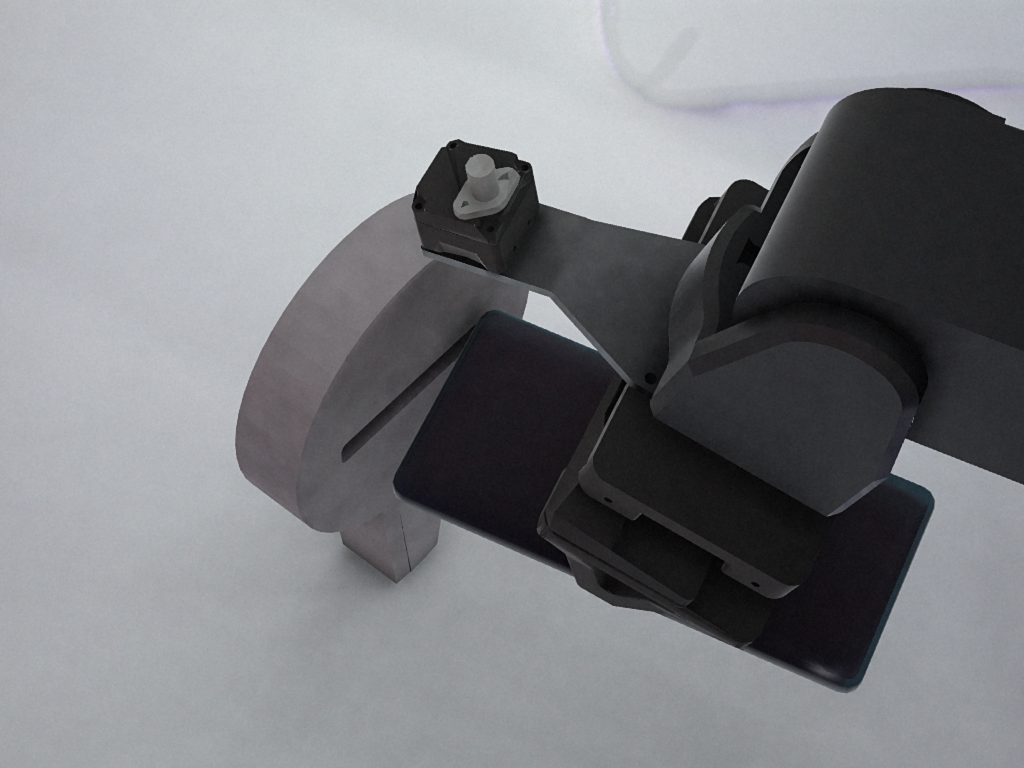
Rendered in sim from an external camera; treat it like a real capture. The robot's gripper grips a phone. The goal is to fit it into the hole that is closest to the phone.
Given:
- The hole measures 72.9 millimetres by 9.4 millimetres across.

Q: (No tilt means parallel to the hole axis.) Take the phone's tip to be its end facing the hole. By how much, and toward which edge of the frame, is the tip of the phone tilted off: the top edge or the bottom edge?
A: 12° toward the bottom edge

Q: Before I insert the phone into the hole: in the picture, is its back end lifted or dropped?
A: Lifted

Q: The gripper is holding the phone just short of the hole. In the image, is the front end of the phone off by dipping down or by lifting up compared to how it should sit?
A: down

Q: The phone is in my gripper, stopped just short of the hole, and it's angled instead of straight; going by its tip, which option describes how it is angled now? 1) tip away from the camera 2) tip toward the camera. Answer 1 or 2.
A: 2

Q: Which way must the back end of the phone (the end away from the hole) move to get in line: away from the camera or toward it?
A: Toward it

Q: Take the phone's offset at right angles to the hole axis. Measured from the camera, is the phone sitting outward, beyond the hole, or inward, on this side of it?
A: Inward

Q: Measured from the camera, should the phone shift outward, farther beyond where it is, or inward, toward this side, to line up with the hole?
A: Outward
